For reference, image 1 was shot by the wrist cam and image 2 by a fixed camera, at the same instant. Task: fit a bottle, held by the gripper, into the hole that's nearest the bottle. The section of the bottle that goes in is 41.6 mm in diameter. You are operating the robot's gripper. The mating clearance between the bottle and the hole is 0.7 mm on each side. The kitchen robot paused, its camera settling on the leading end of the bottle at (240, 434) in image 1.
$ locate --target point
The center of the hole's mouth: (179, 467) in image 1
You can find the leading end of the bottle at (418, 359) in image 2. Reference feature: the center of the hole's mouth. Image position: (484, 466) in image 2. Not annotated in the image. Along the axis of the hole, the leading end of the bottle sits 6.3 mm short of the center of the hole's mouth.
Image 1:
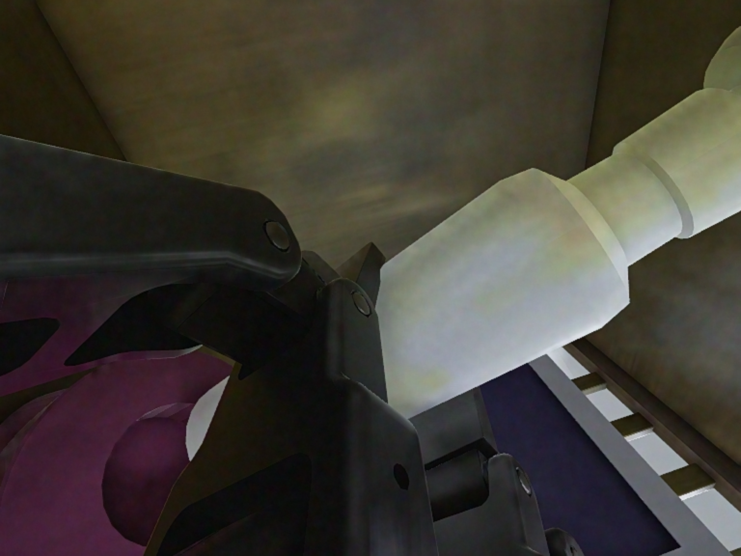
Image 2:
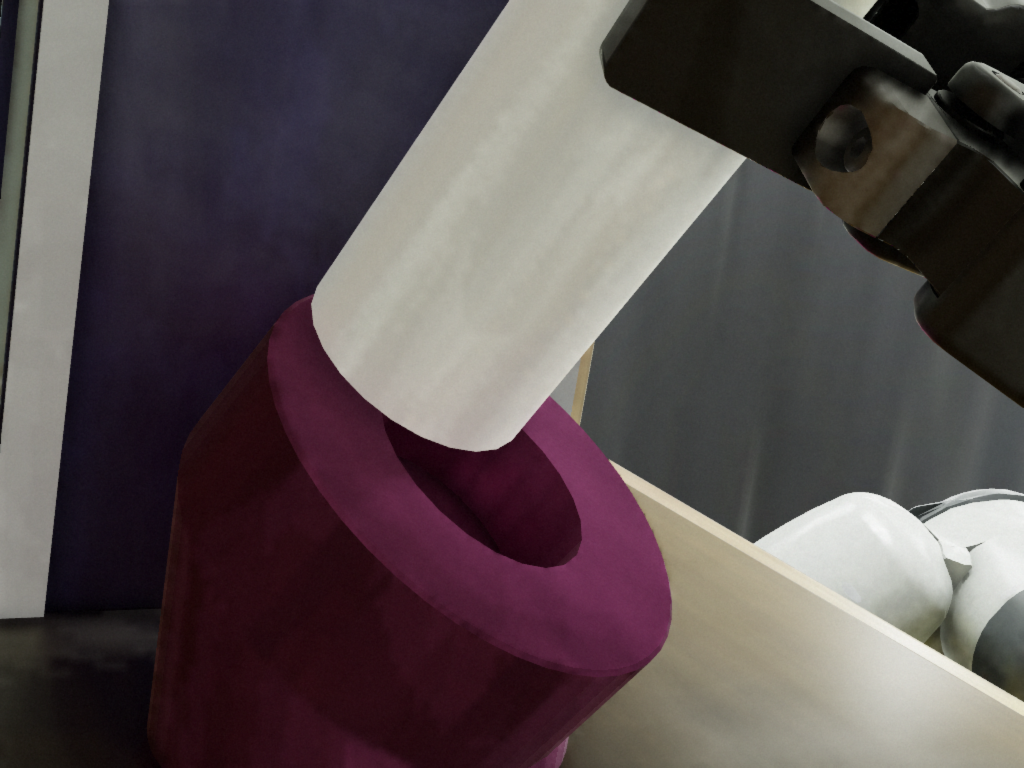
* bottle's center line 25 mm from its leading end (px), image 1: (282, 409)
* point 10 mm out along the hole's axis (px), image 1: (195, 460)
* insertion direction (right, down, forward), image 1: [-0.77, 0.46, 0.44]
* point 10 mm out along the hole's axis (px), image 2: (520, 427)
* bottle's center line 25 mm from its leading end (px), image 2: (500, 250)
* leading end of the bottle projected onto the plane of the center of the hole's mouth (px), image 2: (396, 384)
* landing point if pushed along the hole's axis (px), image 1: (230, 438)

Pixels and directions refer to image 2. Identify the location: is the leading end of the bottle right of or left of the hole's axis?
left

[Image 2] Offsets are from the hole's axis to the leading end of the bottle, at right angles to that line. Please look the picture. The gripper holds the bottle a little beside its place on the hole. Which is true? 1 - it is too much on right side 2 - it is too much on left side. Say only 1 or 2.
2

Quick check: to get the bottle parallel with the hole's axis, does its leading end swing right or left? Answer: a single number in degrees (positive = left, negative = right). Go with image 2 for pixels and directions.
3

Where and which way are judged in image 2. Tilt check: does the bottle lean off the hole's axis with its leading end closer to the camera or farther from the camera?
farther

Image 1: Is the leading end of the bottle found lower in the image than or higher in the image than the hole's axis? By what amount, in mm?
2.5 mm higher

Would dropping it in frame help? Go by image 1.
Yes

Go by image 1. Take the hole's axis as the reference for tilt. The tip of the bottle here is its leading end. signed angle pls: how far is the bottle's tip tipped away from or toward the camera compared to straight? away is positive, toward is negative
-2°

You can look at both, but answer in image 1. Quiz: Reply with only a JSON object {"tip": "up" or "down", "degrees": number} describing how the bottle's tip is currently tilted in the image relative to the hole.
{"tip": "down", "degrees": 5}

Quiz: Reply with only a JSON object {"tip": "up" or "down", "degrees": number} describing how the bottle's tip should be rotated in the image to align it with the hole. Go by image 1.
{"tip": "up", "degrees": 5}
